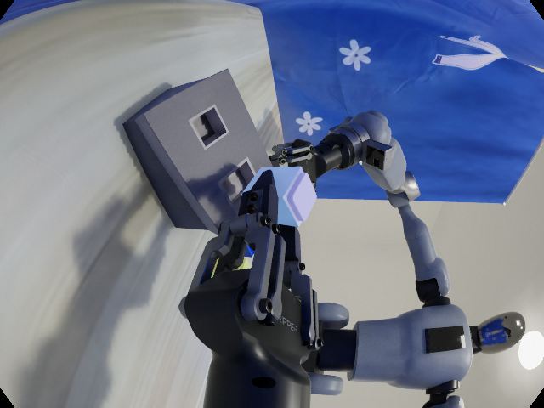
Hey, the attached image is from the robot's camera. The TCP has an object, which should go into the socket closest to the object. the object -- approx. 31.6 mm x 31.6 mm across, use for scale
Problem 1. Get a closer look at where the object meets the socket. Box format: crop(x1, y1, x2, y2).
crop(200, 80, 360, 240)
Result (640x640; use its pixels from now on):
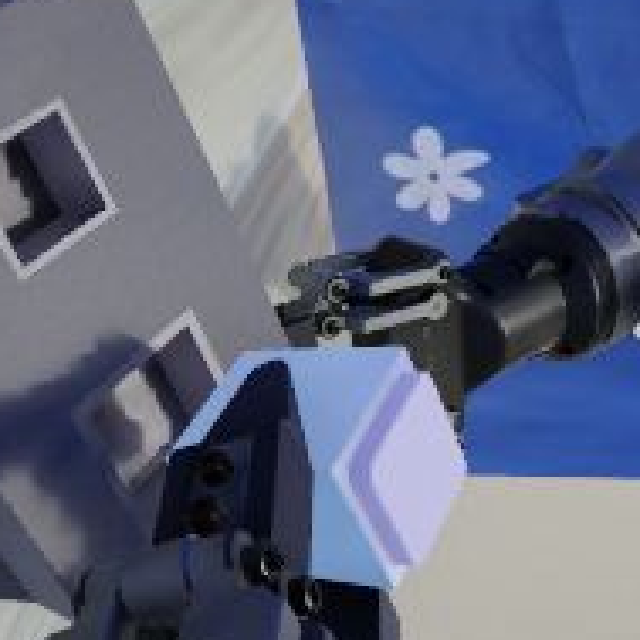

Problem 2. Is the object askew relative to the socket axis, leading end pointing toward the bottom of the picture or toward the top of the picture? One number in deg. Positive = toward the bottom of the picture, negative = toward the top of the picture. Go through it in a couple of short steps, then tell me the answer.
Leading end at [240, 458]
30 mm back along its center line: [362, 466]
If it were straight, that would be at [350, 482]
The difference has a component of 18.1 px toward the top of the picture
At about 5.43 px/mm, that's 18.1 / 5.43 = 3.3 mm
Its tail end leans asin(3.3 / 30) = 6° that way, so its leading end points toward the bottom of the picture
Answer: 6

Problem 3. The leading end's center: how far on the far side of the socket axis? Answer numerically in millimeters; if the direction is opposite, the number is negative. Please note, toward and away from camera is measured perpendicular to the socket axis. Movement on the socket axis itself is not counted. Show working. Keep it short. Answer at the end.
Leading end at [240, 458], socket at [169, 428]
Gap along the axis ≈ 22.6 mm
Pushed straight in, it lands at [173, 443]
Its miss has a component of 7.1 px further from the camera
Scale that way ≈ 3.48 px/mm
Offset = 7.1 / 3.48 = 2.0 mm
Answer: 2.0

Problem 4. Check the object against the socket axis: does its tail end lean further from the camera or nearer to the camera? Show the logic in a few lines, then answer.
If it were straight, the object would be seen about 43° from end-on
It's seen about 49° from end-on
Its tail end leans 49 - 43 = 6° further from the camera, so its leading end points nearer to the camera
Answer: Further

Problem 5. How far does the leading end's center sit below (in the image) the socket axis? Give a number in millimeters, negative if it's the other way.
3.3

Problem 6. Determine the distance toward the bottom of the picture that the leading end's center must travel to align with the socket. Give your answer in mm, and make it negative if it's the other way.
-3.3
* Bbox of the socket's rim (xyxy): [83, 324, 244, 531]
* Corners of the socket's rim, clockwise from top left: [83, 415], [187, 324], [244, 439], [153, 531]
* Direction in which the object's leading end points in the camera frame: [-0.79, -0.07, 0.61]
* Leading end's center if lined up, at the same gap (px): [236, 441]
